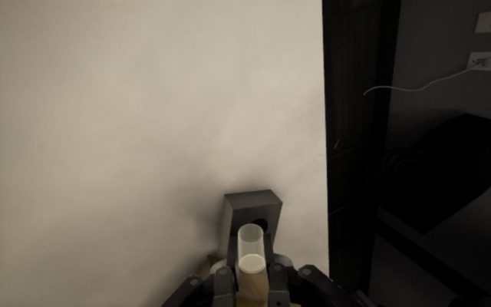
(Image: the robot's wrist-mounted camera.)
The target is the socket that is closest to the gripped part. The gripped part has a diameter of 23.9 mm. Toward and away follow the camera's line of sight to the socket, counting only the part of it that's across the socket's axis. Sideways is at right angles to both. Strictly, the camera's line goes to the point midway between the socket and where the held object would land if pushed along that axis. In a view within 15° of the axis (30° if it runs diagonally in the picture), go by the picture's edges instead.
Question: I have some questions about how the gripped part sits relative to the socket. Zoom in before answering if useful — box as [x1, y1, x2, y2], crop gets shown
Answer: [200, 170, 300, 270]
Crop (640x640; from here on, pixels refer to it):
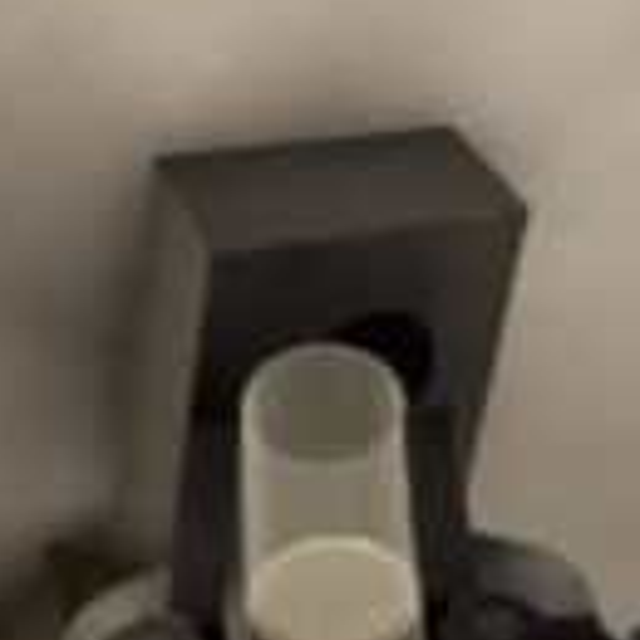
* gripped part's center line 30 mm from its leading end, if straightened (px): (419, 566)
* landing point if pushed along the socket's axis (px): (310, 385)
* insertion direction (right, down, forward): [-0.39, -0.37, 0.84]
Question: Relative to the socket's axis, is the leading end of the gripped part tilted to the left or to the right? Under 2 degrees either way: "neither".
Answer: right
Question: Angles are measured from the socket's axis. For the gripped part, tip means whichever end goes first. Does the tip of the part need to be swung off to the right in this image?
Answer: No.
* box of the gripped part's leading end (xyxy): [241, 343, 405, 468]
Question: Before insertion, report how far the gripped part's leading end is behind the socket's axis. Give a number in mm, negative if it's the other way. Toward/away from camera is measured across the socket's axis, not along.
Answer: -5.4
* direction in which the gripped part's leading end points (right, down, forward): [-0.01, -0.41, 0.91]
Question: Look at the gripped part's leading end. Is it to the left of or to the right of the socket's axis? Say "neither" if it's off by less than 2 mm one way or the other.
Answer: left
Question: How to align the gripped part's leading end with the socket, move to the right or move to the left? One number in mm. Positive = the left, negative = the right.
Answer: -7.2
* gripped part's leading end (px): (323, 407)
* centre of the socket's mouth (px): (363, 378)
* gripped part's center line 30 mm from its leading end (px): (331, 582)
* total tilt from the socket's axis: 22.3 degrees
